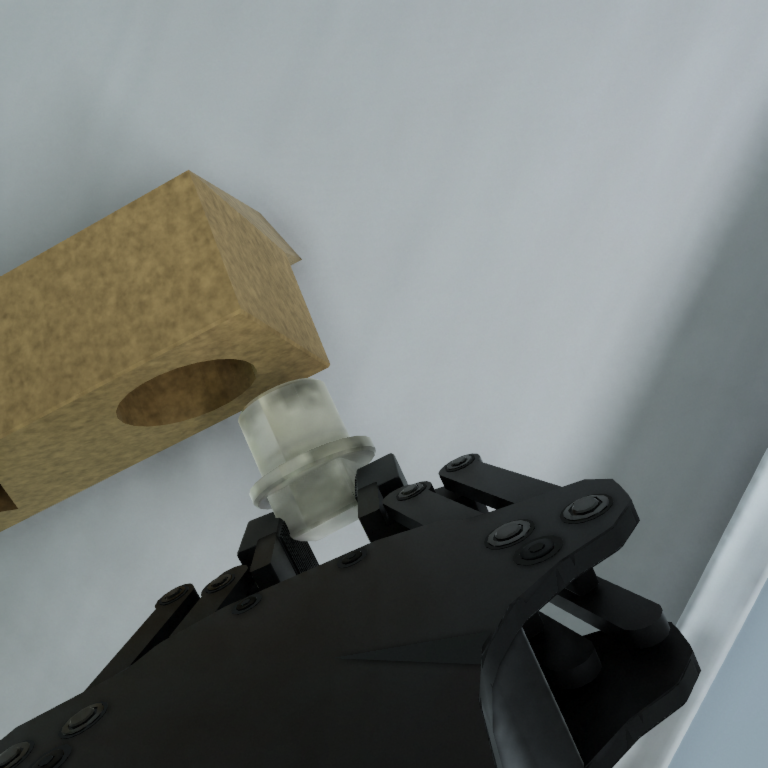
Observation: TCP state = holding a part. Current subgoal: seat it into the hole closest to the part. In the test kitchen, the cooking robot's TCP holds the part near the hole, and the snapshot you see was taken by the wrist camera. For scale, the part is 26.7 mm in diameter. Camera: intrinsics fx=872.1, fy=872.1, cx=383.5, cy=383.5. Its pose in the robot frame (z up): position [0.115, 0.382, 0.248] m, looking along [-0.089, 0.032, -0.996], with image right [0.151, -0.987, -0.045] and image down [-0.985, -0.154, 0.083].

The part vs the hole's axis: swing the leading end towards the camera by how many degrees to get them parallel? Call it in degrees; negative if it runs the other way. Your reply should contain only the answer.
0
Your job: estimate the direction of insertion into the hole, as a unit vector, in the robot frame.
[0.78, 0.51, -0.35]
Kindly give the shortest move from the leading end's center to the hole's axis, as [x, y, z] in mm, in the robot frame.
[-8.4, 15.0, 3.0]
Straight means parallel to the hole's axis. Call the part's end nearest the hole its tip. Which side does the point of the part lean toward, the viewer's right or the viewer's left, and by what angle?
The viewer's left, 3°
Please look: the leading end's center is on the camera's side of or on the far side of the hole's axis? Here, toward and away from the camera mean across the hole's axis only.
Camera's side
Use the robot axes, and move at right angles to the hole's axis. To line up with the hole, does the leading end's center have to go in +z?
Yes
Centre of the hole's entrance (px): (188, 394)
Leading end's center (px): (280, 399)
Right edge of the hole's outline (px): (256, 370)
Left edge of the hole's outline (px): (117, 418)
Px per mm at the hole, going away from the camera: 1.8
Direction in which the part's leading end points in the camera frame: [-0.43, -0.86, 0.28]
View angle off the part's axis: 72 deg
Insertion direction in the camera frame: [-0.37, -0.88, 0.30]
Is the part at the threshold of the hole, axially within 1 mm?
No
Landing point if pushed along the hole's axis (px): (267, 364)
